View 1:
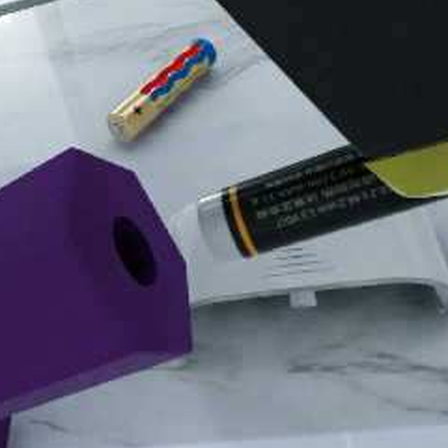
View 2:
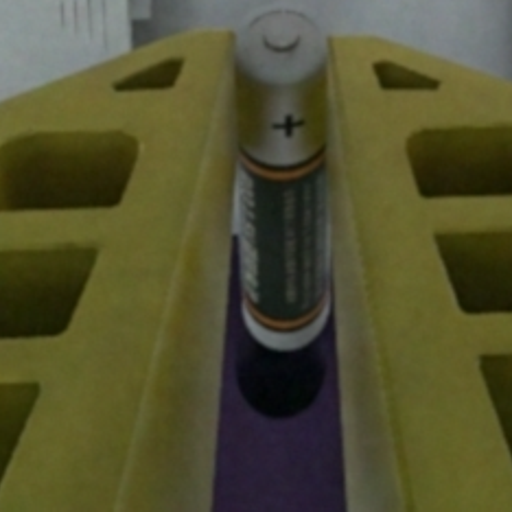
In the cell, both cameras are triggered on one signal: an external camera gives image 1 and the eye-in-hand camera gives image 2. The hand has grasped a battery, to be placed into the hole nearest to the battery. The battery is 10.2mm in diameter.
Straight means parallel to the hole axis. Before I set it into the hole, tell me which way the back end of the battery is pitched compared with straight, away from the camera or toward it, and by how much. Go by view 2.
Away from the camera by 7.8°

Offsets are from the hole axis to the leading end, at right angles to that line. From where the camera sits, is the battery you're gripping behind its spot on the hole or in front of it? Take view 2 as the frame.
Behind

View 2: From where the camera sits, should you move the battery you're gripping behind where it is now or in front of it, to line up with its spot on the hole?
In front

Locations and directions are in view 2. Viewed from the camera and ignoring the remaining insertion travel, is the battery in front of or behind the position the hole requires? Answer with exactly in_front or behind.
behind

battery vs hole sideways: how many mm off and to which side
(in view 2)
0.8 mm, right

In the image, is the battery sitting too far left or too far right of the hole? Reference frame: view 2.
Right
